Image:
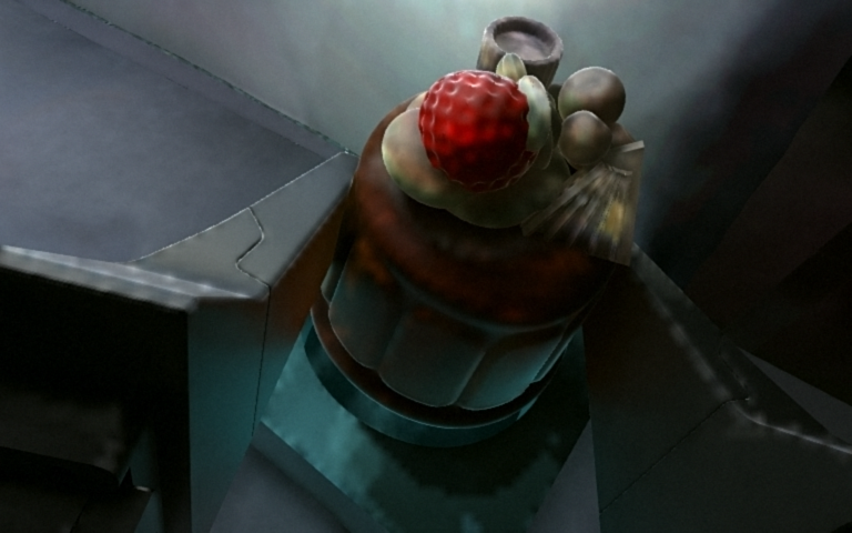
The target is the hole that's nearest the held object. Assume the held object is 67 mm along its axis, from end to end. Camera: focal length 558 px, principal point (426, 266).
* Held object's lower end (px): (443, 302)
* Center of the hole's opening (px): (433, 319)
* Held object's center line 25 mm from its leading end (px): (474, 242)
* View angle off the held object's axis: 34 degrees
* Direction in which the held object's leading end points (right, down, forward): [-0.24, 0.55, 0.80]
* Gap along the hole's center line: 8.0 mm
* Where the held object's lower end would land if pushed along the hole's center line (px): (437, 318)

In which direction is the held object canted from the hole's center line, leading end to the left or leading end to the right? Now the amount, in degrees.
4 degrees left
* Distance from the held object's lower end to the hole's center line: 0.9 mm
